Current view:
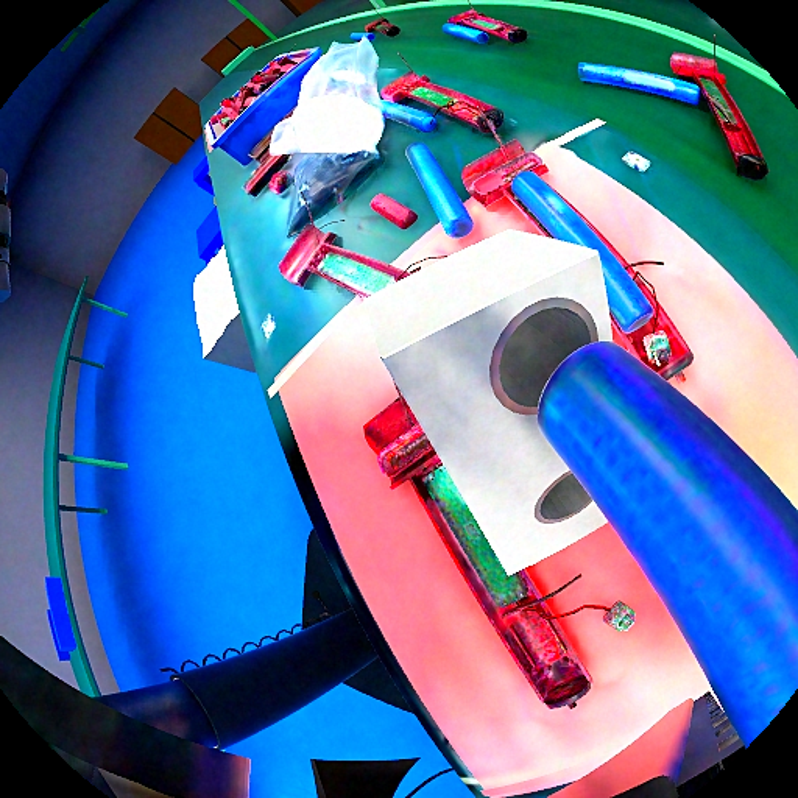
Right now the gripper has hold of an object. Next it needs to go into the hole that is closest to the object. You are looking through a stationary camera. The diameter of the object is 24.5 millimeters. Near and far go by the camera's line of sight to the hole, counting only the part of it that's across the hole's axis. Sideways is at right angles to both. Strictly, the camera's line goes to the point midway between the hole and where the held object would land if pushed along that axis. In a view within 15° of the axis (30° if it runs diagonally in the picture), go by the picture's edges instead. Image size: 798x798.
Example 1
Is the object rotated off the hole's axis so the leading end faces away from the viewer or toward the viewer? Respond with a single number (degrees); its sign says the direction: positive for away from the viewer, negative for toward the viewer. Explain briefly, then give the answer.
Leading end at (580, 389)
30 mm back along its center line: (679, 493)
If it were straight, that would be at (677, 488)
The difference has a component of 5.5 px away from the viewer
At about 1.75 px/mm, that's 5.5 / 1.75 = 3.1 mm
Its back end leans asin(3.1 / 30) = 6° that way, so its leading end points toward the viewer
Answer: -6
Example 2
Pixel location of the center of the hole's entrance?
(548, 360)
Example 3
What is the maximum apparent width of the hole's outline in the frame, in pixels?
109 px
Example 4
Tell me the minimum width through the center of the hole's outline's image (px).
82 px
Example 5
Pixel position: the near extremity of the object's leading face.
(552, 365)
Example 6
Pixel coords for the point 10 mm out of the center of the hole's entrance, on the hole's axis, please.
(571, 380)
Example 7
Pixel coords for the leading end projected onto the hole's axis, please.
(581, 389)
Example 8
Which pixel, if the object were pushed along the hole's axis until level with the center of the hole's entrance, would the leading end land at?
(547, 360)
